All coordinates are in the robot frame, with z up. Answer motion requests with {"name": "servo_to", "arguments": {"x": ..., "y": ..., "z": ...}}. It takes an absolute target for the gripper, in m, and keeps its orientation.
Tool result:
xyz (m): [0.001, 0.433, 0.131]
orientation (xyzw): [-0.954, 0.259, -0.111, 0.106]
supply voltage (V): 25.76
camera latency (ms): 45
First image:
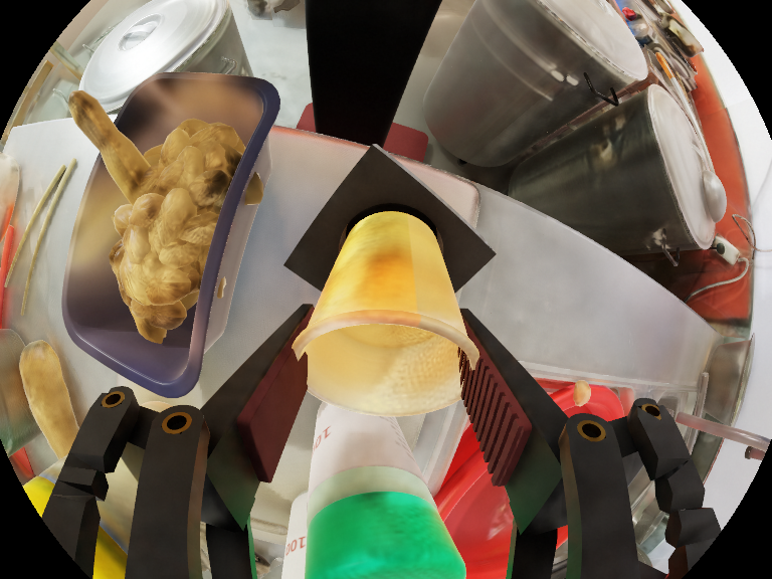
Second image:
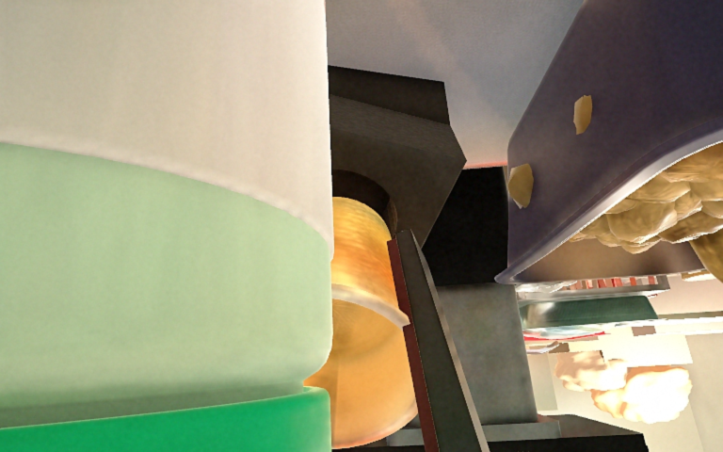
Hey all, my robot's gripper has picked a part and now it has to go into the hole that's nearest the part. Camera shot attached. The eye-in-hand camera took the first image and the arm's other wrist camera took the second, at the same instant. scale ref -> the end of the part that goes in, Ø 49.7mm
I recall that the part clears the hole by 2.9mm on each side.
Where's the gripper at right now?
[0.001, 0.433, 0.131]
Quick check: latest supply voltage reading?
25.76 V
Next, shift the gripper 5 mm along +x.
{"name": "servo_to", "arguments": {"x": 0.006, "y": 0.433, "z": 0.131}}
